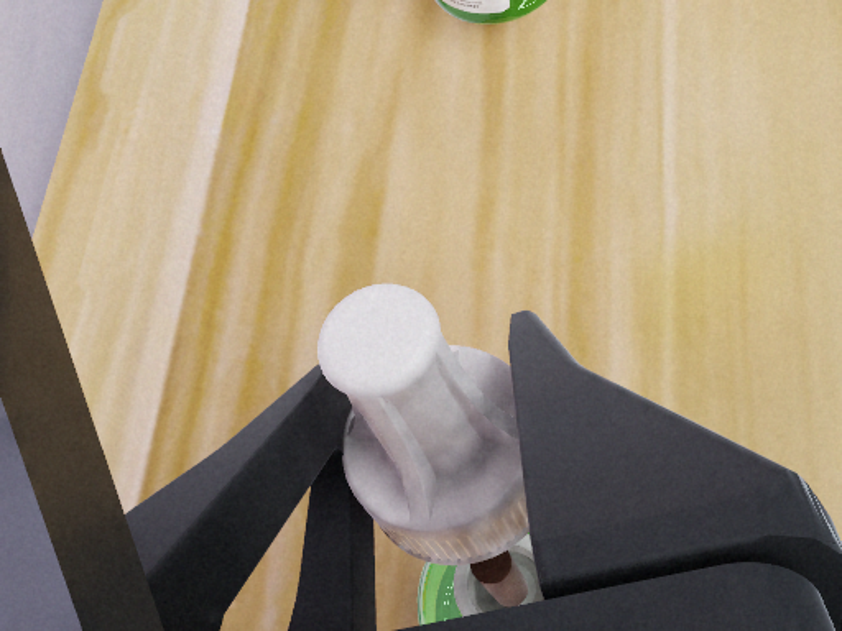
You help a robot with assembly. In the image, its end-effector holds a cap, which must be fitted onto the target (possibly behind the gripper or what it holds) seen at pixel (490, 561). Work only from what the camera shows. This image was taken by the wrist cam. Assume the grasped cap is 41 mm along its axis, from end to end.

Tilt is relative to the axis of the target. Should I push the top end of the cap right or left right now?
Right
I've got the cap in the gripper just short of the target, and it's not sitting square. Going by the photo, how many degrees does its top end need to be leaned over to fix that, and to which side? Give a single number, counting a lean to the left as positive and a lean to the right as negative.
-6°
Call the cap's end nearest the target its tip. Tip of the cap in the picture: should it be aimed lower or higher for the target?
higher
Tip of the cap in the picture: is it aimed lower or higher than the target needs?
lower
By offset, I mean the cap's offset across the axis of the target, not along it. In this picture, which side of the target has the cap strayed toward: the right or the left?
It has strayed toward the left.
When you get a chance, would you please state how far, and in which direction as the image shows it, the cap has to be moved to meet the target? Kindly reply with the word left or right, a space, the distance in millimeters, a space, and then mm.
right 1 mm
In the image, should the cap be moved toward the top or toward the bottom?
Bottom
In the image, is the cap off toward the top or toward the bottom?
Top
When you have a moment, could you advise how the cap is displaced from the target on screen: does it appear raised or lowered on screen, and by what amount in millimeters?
Raised, 10 mm
